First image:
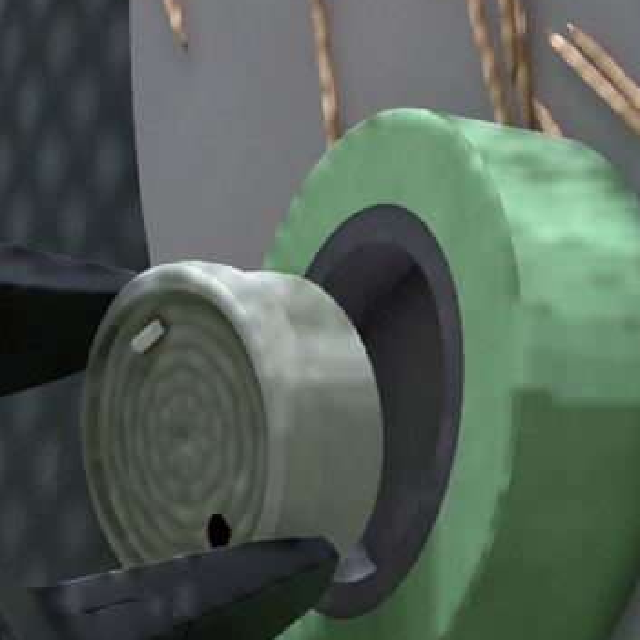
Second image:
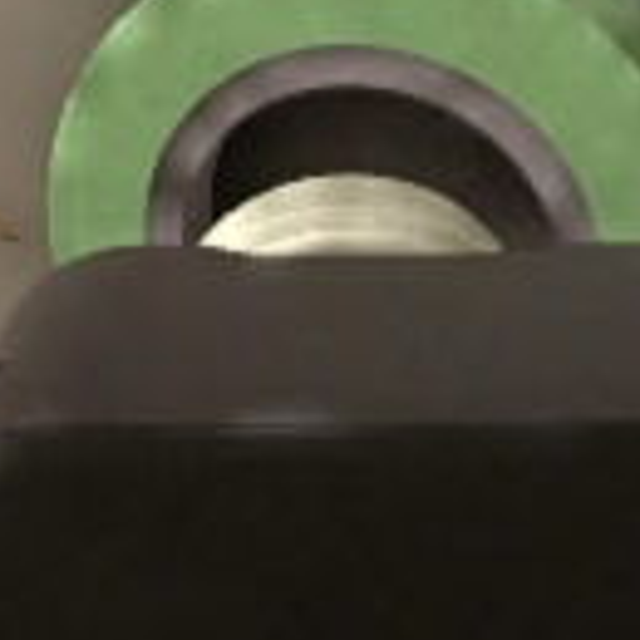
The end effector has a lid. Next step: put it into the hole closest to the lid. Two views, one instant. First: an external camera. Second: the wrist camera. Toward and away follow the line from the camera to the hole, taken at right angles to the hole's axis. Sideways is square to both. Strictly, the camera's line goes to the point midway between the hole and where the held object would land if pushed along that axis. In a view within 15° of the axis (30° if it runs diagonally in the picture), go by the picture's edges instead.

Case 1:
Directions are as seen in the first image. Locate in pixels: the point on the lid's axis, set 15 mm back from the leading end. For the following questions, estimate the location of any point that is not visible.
(202, 435)
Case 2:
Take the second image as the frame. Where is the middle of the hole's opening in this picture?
(366, 266)
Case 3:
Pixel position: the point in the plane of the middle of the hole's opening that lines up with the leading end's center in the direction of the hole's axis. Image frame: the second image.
(367, 301)
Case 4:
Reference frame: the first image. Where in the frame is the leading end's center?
(283, 427)
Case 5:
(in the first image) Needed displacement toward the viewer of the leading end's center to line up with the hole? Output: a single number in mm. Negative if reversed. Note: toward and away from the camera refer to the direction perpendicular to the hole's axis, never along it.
3.4
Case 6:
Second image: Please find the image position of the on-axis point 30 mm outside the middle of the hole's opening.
(306, 380)
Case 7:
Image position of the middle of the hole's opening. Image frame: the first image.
(357, 410)
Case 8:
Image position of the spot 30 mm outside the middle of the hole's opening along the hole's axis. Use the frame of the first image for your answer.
(175, 386)
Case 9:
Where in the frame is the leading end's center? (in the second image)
(348, 337)
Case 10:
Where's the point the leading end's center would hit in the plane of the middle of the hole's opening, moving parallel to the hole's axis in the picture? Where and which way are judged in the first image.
(343, 435)
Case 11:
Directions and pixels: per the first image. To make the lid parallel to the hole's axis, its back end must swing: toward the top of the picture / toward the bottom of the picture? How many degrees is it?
10° up
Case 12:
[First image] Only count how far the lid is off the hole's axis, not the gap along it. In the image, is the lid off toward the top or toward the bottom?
Bottom
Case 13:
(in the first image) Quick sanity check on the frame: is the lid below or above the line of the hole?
Below
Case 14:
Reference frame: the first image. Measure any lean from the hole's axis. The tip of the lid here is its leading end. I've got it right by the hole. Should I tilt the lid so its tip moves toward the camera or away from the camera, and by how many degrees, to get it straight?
Tip toward the camera, 12°
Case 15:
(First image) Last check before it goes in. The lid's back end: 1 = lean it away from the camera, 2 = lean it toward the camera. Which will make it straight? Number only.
1
